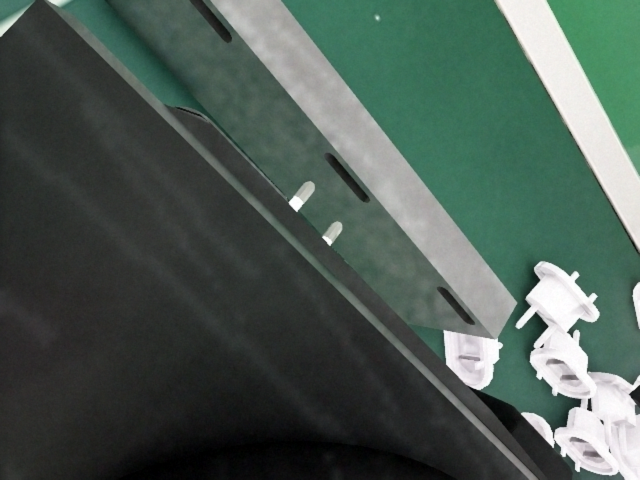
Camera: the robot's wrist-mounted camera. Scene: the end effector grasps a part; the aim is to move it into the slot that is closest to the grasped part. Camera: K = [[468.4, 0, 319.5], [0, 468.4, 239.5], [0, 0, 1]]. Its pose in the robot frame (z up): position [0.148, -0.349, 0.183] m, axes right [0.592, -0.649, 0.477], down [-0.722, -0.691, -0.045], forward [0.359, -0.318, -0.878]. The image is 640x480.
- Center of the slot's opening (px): (347, 178)

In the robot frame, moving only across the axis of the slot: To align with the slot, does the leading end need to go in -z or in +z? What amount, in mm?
6.7 mm -z
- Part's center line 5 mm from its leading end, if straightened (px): (316, 215)

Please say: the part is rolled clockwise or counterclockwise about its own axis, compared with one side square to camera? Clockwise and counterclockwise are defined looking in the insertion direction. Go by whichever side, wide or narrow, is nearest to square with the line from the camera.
Clockwise

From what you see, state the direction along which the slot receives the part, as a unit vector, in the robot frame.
[1.00, 0.00, 0.00]
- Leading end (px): (326, 204)

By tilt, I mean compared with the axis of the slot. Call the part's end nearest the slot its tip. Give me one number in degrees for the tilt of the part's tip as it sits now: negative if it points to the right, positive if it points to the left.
+2°

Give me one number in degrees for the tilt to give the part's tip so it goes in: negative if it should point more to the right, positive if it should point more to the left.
-2°

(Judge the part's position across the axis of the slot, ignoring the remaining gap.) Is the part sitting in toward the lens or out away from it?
in

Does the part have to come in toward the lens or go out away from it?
out

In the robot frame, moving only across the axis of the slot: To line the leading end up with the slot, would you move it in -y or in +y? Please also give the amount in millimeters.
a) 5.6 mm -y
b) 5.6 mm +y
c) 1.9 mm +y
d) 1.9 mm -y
d

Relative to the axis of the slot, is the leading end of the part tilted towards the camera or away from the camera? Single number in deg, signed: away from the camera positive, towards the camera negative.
3

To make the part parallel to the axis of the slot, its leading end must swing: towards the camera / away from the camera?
Towards
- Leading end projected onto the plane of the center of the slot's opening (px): (354, 170)
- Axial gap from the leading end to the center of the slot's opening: 15.9 mm

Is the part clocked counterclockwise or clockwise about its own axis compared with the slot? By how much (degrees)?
15 deg clockwise
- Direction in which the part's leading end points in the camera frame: [0.55, -0.73, 0.40]

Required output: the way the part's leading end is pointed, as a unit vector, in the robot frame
[1.00, 0.02, -0.05]
